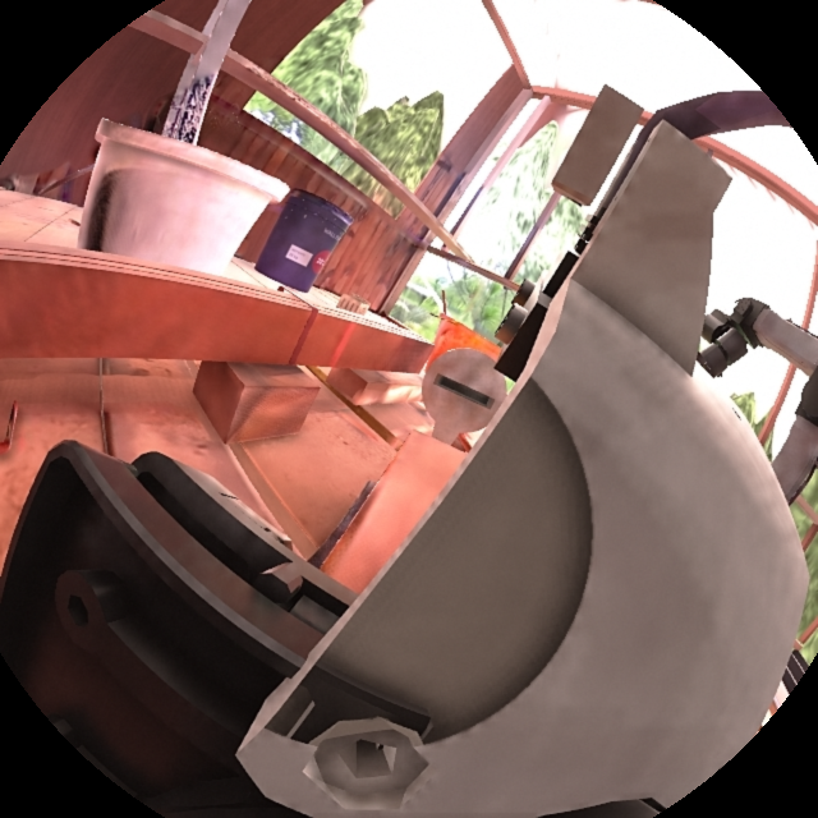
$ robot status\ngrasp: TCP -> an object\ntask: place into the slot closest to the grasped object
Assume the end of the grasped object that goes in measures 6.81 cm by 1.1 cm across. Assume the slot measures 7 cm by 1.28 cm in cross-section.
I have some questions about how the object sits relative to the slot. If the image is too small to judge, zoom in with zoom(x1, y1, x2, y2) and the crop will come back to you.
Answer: zoom(350, 320, 560, 530)
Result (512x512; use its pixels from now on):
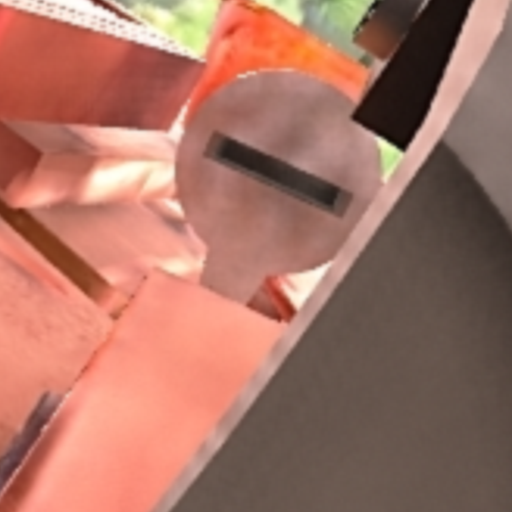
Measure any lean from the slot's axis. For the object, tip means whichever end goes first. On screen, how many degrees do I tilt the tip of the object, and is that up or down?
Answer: 3°, down
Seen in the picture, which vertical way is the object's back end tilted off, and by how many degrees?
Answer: Down, 3°
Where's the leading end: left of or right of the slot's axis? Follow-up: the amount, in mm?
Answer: Left, 10.5 mm
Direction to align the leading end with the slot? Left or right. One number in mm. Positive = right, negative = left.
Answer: 10.5
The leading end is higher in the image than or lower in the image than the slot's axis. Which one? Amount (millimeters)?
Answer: Lower, 22.8 mm
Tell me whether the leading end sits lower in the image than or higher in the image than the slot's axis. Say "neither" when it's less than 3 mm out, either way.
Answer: Lower
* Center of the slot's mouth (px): [278, 174]
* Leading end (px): [242, 321]
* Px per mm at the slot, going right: 1.9
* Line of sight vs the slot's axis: 9 degrees
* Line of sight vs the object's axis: 23 degrees
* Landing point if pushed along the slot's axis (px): [257, 216]
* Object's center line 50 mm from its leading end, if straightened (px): [233, 383]
